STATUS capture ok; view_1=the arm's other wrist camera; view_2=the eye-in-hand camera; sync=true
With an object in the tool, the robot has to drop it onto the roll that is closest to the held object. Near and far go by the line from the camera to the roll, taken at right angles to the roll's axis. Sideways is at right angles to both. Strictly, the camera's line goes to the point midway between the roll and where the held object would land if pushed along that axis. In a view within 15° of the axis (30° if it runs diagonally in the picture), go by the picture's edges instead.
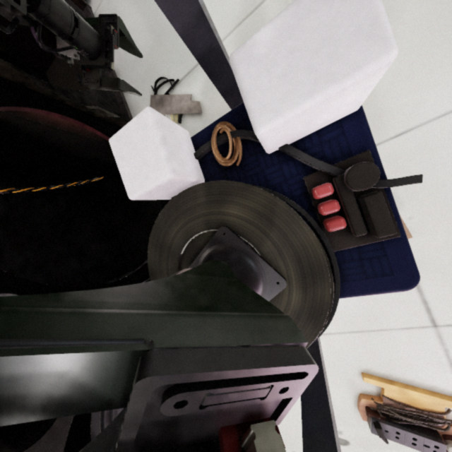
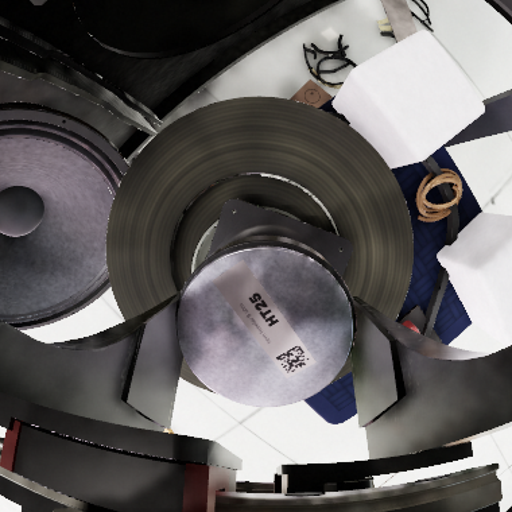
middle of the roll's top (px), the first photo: (219,279)
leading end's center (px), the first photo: (230,277)
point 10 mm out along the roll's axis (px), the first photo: (215,283)
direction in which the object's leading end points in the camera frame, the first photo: [0.36, -0.17, 0.92]
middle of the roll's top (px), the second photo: (254,262)
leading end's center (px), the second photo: (269,280)
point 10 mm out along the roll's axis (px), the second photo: (253,265)
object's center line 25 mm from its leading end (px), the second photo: (268,291)
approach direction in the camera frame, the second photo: [0.02, -0.26, 0.97]
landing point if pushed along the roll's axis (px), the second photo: (269,280)
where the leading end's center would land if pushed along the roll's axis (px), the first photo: (230,277)
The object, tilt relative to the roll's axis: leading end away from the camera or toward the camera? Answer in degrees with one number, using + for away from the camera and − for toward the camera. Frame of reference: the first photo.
0
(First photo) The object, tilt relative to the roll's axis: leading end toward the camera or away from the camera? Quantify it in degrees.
0°
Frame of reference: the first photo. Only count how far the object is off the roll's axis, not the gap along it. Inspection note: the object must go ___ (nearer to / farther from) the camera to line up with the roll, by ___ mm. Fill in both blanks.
Farther from, 13.4 mm
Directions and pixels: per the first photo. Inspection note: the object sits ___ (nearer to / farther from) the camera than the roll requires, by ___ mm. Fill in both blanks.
Nearer to, 13.4 mm
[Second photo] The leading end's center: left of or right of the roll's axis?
right
